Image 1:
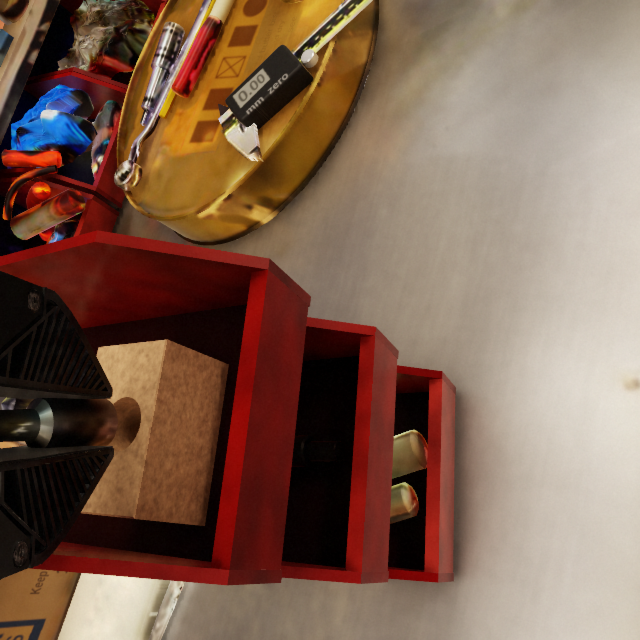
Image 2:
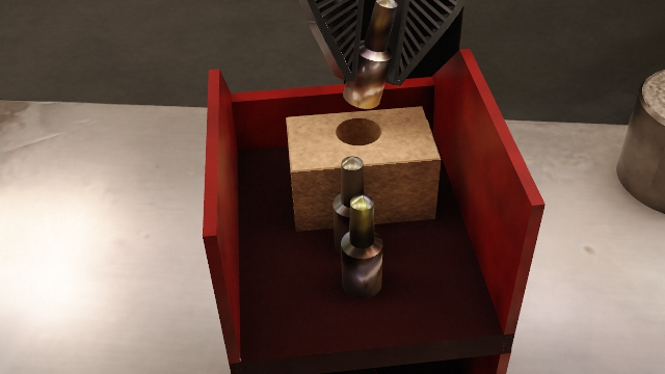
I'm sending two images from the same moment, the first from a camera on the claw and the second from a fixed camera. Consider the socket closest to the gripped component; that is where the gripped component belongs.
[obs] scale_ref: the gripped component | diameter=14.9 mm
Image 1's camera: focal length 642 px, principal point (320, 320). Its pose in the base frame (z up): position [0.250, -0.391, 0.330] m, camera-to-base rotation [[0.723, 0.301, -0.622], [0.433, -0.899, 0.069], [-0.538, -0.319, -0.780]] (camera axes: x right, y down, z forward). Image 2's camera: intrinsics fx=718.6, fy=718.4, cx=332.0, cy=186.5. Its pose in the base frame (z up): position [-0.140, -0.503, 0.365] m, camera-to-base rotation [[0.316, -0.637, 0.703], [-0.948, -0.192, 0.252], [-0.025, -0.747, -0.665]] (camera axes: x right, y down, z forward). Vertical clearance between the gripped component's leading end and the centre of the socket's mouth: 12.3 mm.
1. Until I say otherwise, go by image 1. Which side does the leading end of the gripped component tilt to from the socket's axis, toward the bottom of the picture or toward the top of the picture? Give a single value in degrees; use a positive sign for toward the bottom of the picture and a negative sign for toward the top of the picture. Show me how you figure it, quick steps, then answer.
Leading end at (101, 422)
30 mm back along its center line: (9, 425)
If it were straight, that would be at (13, 401)
The difference has a component of 24.7 px toward the bottom of the picture
At about 3.8 px/mm, that's 24.7 / 3.8 = 6.5 mm
Its rear end leans asin(6.5 / 30) = 13° that way, so its leading end points toward the top of the picture
=> -13

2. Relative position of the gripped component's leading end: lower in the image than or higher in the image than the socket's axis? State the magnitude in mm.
1.0 mm lower

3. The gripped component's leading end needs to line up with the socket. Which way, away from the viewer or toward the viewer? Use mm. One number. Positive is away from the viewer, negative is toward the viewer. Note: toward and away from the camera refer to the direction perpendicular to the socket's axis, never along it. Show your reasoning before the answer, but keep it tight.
Image 1: leading end at (101, 422), socket at (121, 424)
Image 2: leading end at (361, 97), socket at (358, 131)
Let g be the gap along the axis, d the offset away from image 1's camera, and s the offset downward in image 1
s ≈ 1.0 mm
In image 1 it looks 5.7 mm out along the axis: 0.78 g + 0.63 d = 5.7
In image 2 it looks 13.5 mm out along the axis: 0.8 g - 0.61 d - 0.02 s = 13.5
Solving: g = 12.2 mm, d = -6.1 mm
=> +6.1
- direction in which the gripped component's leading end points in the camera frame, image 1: [0.56, 0.10, 0.82]
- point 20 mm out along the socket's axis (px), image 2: (358, 90)
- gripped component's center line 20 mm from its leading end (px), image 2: (373, 54)
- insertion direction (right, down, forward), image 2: [0.03, 0.75, 0.66]
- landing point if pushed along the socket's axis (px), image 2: (361, 122)
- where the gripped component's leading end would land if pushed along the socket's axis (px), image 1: (132, 430)
